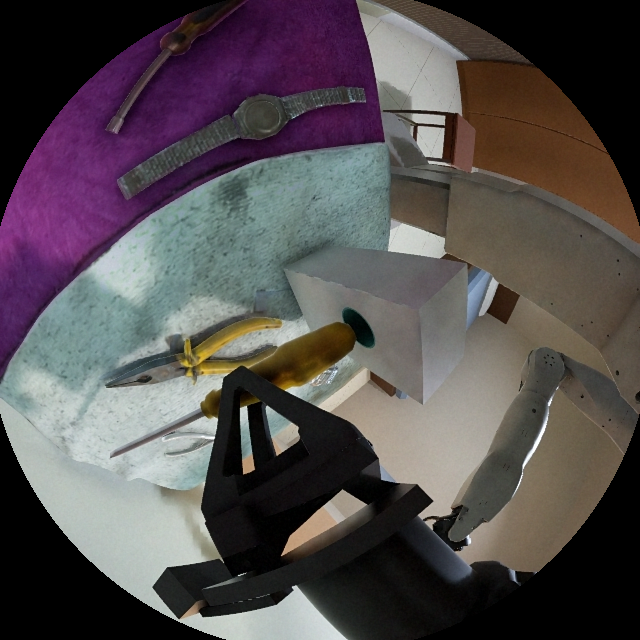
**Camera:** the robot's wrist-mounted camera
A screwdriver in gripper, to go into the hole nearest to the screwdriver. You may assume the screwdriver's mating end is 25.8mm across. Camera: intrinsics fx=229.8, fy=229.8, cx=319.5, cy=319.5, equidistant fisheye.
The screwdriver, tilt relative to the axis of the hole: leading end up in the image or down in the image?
Down
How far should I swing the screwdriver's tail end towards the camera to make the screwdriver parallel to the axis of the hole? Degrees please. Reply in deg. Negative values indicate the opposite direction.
+11
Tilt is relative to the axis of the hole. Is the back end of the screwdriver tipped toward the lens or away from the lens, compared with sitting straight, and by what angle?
Away from the lens, 11°
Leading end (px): (352, 331)
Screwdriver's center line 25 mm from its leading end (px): (314, 352)
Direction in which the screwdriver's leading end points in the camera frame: [0.87, -0.48, 0.12]
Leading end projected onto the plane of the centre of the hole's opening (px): (357, 327)
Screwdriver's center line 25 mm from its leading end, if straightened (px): (318, 356)
